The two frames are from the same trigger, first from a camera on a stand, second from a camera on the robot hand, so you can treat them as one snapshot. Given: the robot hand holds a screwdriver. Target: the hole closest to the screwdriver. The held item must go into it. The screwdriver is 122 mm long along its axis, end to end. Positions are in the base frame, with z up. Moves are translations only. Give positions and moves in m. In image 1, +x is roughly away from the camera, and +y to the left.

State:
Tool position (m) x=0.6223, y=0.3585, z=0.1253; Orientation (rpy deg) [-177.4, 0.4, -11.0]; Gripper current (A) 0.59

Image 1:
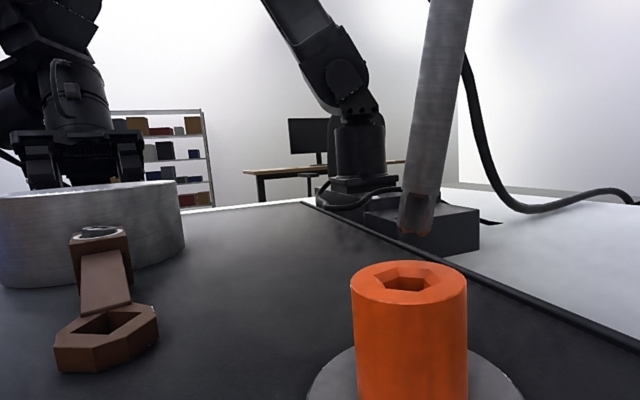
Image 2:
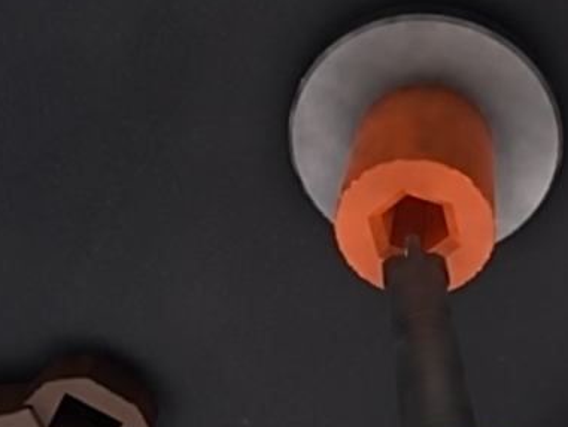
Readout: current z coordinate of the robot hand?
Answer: 0.1253 m
